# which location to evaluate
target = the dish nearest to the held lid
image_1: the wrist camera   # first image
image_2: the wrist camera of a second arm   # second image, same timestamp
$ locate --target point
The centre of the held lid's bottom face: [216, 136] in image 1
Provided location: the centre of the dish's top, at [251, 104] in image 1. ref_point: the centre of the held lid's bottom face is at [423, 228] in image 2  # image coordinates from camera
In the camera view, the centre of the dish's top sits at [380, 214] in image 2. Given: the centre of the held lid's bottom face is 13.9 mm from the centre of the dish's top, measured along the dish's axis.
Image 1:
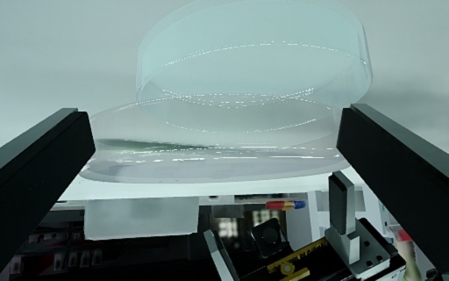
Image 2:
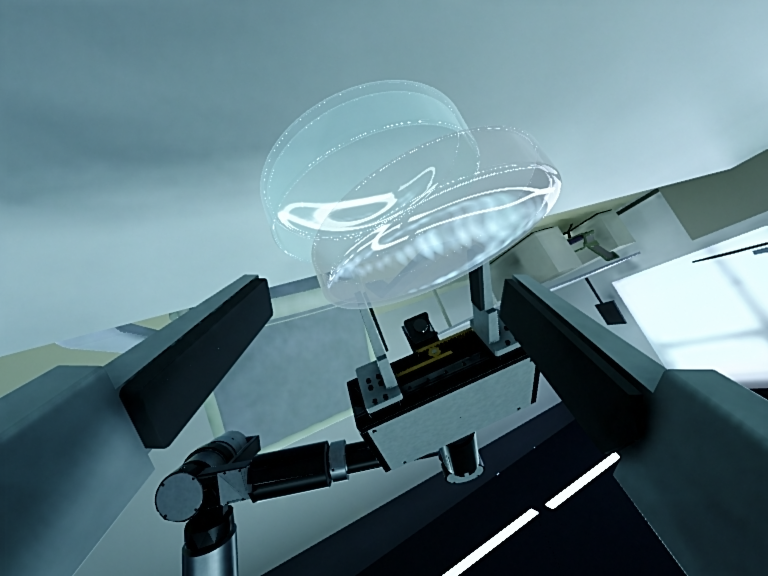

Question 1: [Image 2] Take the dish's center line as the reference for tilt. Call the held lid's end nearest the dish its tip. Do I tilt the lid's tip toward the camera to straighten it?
Yes.
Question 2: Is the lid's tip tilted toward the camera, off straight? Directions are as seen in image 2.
No.
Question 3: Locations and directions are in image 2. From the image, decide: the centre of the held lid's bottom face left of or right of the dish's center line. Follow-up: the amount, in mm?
15 mm right
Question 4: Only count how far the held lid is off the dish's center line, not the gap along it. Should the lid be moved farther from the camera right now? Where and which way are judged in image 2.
No
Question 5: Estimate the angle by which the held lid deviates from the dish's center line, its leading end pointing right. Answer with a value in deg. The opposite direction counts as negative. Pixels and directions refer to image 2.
-1
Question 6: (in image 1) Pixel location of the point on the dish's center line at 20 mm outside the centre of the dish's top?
[254, 148]
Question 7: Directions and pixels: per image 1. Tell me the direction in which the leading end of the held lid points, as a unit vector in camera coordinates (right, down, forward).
[-0.04, -0.98, 0.19]
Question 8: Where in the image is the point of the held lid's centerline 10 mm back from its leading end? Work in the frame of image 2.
[432, 246]
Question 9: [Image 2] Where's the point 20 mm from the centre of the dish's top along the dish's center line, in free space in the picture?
[396, 251]
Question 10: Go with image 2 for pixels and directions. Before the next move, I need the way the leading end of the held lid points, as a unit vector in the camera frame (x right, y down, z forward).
[-0.37, -0.88, 0.29]
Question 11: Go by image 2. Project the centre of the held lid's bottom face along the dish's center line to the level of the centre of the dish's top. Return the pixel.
[412, 203]
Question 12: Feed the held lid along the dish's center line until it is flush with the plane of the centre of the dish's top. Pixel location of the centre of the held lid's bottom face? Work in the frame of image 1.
[214, 105]
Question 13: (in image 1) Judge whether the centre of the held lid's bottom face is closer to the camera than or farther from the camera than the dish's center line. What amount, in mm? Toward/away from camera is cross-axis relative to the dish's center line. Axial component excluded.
2 mm closer
